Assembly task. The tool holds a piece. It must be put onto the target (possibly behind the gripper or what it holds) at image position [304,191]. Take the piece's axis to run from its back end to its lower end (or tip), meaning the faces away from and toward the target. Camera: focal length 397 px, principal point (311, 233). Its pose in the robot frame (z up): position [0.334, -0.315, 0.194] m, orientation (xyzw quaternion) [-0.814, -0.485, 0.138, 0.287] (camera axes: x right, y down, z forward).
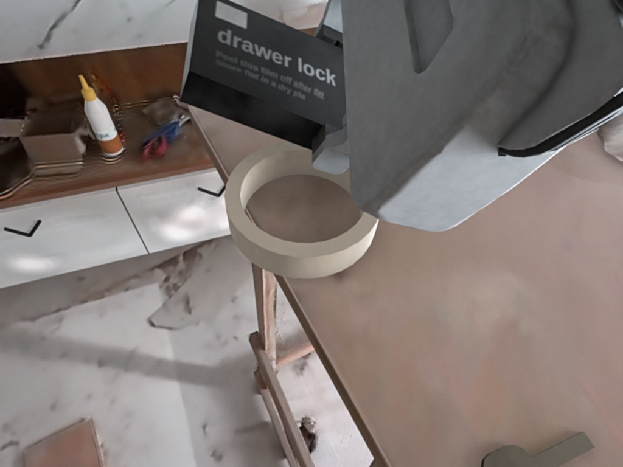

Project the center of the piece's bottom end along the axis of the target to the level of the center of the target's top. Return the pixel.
(314, 159)

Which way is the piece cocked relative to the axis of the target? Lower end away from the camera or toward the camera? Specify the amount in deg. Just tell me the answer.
9.4° away

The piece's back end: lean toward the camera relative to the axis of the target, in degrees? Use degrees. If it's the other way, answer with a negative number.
9.4

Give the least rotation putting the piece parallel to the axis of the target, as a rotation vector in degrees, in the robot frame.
[17, -21, 0]

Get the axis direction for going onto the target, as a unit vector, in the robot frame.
[0.00, 0.00, -1.00]

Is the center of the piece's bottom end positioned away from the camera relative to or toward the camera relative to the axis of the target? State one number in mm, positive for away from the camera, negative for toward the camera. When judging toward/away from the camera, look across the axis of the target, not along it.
29

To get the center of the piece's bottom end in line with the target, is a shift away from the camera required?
No

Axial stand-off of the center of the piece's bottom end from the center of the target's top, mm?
35 mm

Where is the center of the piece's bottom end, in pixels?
(318, 112)

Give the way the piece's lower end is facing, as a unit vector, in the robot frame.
[-0.35, -0.28, -0.89]

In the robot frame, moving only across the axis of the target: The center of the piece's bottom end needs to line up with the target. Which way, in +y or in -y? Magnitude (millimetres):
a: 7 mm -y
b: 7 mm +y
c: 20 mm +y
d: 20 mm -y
d

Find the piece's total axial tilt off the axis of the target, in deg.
26.7
